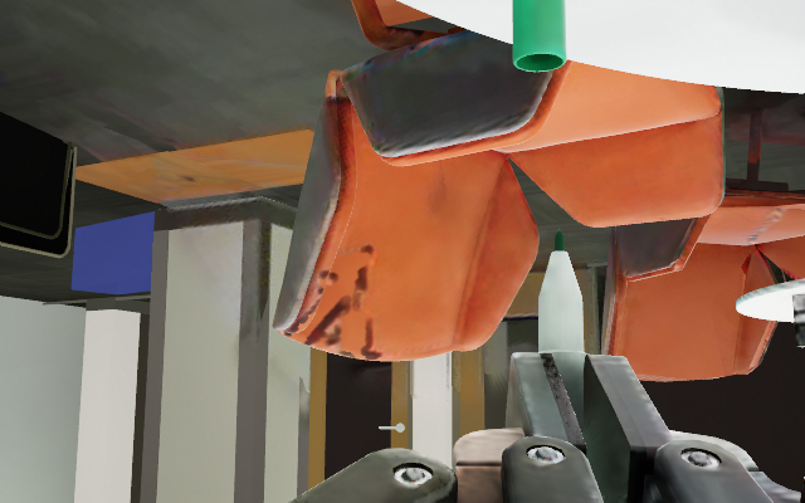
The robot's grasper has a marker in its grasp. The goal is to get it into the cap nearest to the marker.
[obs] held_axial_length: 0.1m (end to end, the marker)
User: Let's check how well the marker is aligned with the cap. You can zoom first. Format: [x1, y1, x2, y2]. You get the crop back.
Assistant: [355, 10, 805, 460]
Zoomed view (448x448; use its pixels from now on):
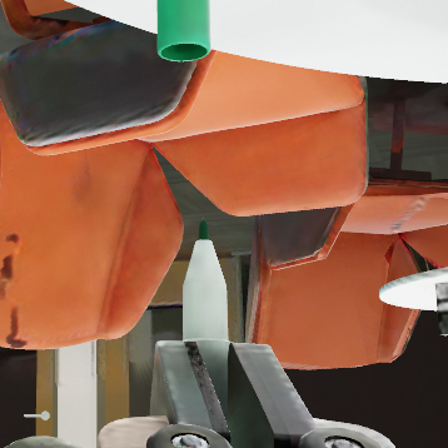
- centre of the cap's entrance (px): (184, 52)
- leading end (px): (203, 216)
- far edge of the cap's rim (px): (184, 60)
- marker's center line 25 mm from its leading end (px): (205, 343)
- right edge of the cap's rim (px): (207, 51)
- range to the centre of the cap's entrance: 19.2 cm
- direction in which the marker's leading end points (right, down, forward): [0.02, -0.97, 0.24]
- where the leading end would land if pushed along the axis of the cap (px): (200, 52)
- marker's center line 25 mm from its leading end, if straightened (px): (205, 344)
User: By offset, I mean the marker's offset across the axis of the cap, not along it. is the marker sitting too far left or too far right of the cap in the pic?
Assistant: too far right
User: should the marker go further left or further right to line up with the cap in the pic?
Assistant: further left
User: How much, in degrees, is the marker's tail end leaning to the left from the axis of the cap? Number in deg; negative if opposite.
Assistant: 0
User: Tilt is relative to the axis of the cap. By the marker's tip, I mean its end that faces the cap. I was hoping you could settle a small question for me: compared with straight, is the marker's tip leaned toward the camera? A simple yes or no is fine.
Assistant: No
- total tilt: 4°
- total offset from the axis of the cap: 3 mm
